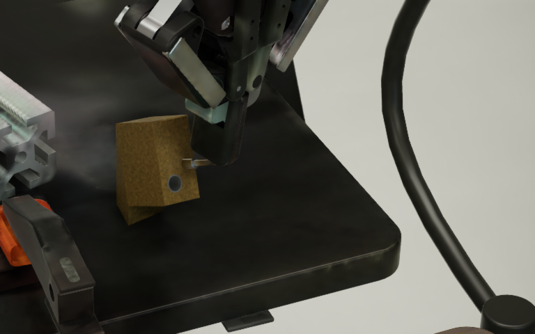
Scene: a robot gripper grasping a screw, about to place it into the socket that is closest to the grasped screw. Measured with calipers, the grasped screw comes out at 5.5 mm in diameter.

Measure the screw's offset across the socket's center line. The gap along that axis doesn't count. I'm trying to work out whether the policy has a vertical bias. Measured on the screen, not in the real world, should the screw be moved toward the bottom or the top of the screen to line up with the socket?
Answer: Bottom
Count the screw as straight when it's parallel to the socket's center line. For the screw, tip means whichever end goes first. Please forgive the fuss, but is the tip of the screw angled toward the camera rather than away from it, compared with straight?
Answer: Yes
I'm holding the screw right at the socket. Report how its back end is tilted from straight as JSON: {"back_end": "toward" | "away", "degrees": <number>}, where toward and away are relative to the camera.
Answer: {"back_end": "away", "degrees": 4}
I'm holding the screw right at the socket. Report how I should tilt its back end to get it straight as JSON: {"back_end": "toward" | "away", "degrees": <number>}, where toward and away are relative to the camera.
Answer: {"back_end": "toward", "degrees": 4}
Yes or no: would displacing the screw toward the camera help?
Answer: Yes
